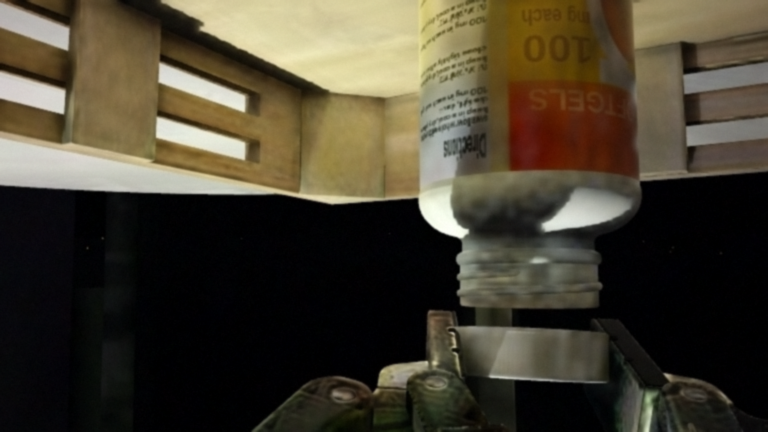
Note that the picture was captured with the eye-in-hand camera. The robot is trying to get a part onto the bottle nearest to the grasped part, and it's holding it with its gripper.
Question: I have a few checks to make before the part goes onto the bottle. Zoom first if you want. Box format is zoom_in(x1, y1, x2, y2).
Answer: zoom_in(360, 152, 640, 432)
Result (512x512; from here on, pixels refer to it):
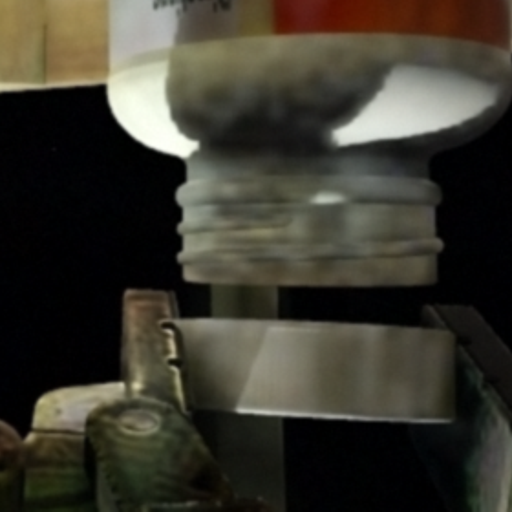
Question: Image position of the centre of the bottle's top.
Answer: (307,281)
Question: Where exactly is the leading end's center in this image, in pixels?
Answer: (304,327)
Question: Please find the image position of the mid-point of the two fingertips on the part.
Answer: (289,360)
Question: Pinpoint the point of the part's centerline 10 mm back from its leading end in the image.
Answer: (304,401)
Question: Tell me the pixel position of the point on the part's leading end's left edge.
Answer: (163,321)
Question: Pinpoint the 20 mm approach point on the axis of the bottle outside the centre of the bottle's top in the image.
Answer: (310,426)
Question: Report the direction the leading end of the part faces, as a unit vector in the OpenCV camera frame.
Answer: [0.05, -0.98, 0.21]
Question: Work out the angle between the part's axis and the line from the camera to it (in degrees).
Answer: 88 degrees
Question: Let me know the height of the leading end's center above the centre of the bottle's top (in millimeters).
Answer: 6.4 mm
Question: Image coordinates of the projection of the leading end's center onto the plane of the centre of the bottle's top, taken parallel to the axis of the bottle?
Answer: (303,281)
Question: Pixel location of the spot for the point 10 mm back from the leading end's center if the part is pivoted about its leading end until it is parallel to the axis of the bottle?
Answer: (306,400)
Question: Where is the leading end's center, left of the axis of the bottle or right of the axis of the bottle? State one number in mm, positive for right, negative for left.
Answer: -0.5
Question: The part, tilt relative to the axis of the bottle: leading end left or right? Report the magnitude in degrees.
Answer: Right, 1 degree
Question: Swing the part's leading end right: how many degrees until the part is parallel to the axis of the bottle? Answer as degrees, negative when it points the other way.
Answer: -1
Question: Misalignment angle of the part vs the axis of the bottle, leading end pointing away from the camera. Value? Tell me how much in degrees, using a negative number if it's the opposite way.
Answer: 6
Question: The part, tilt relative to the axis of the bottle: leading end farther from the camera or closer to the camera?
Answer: Farther
